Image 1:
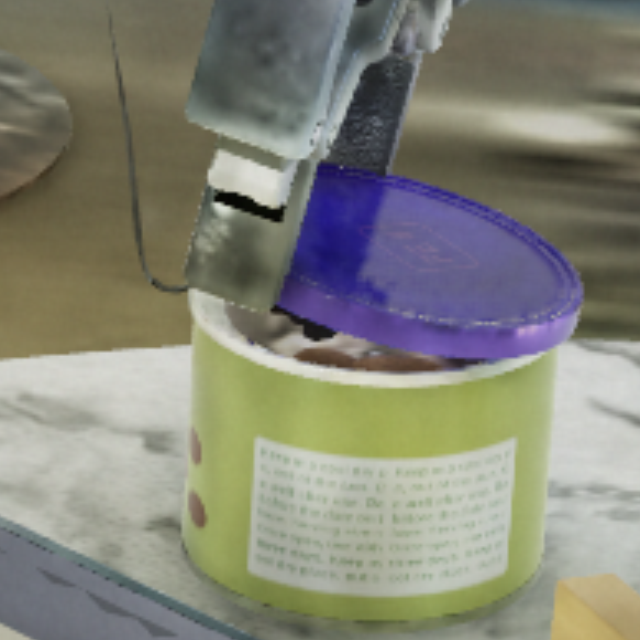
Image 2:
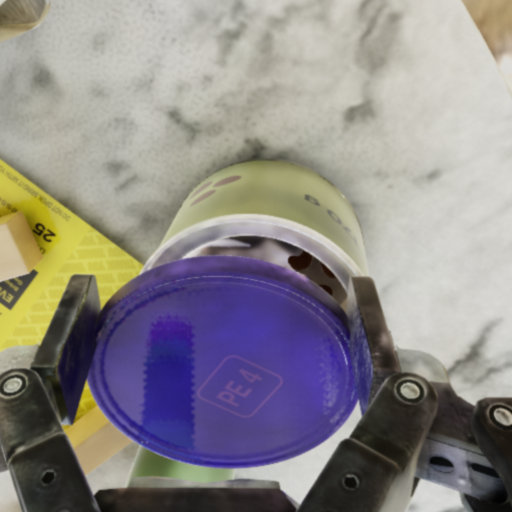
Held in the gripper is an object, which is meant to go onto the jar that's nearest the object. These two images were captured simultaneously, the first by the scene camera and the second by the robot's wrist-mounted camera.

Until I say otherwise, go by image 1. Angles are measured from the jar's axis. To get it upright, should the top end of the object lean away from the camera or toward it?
toward

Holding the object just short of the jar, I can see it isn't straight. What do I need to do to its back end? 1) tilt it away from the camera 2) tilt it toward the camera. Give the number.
2

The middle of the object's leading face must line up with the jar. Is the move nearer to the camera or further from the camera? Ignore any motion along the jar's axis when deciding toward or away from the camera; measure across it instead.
further

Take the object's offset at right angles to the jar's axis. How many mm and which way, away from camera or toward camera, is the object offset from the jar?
8.5 mm toward the camera.
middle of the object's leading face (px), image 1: [389, 272]
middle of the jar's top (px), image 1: [378, 294]
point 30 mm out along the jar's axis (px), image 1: [385, 171]
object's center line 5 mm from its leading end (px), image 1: [394, 252]
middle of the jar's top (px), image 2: [251, 336]
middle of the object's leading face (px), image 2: [224, 362]
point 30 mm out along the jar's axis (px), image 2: [240, 398]
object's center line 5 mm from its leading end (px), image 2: [223, 375]
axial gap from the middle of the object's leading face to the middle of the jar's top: 9.2 mm
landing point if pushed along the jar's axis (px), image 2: [228, 345]
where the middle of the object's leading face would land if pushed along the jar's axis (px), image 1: [386, 310]

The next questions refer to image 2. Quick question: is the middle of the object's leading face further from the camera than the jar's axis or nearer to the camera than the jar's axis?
further

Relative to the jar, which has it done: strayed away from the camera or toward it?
away
